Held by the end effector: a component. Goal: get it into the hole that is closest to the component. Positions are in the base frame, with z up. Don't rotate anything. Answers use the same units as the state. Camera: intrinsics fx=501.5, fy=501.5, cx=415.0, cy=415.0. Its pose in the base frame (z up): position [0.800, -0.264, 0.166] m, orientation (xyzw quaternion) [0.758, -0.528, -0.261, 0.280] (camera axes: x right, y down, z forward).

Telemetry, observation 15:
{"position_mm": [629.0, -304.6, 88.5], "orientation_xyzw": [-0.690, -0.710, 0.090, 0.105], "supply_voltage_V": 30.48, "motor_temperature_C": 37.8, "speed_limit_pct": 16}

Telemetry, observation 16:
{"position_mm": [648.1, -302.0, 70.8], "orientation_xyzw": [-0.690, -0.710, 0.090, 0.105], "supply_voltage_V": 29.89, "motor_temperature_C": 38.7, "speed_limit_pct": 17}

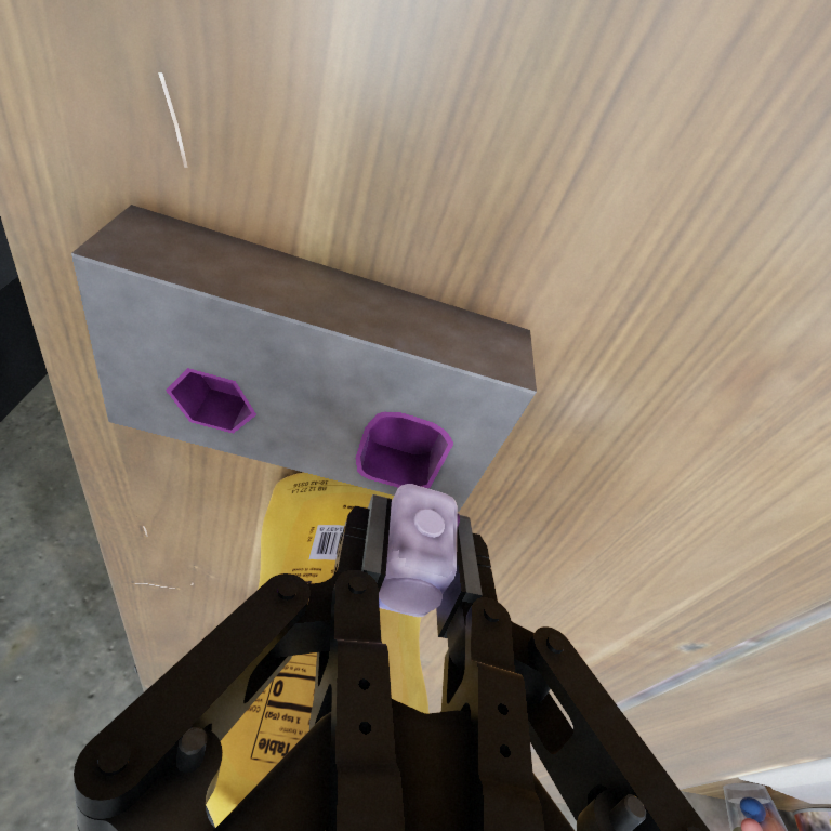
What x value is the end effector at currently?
648.1 mm
